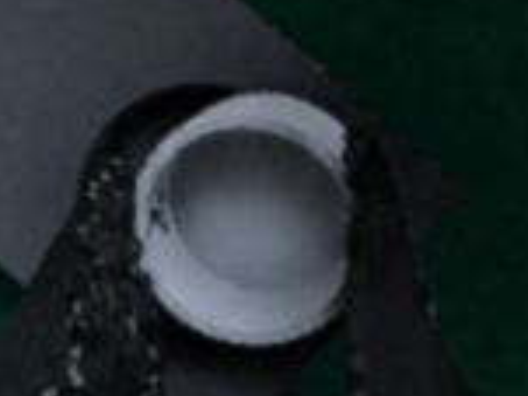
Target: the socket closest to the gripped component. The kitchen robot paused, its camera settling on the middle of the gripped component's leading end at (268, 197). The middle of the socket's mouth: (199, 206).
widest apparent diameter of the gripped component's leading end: 216 px
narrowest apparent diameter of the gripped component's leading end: 203 px
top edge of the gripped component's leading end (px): (262, 91)
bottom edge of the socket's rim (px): (198, 330)
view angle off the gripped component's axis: 19.4 degrees
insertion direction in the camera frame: [-0.03, 0.04, 1.00]
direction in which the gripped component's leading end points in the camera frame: [0.17, -0.26, 0.95]

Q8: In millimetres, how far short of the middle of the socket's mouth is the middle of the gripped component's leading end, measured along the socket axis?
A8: Unclear when looking along the axis: roughly 0 to 16 mm. A side view would help.
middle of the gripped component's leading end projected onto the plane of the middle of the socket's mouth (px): (266, 198)
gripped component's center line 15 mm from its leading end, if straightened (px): (270, 195)

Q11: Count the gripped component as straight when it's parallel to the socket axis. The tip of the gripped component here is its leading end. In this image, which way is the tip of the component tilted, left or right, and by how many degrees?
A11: Right, 11.0 degrees

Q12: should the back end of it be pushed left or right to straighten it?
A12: right

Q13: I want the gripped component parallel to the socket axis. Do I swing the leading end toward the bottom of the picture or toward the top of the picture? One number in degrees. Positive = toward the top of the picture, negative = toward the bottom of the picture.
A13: -17.5

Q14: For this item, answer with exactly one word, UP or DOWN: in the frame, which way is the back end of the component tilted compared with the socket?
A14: DOWN

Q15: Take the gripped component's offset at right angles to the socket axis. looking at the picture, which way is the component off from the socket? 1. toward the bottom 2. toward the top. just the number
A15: 2
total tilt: 20.8 degrees
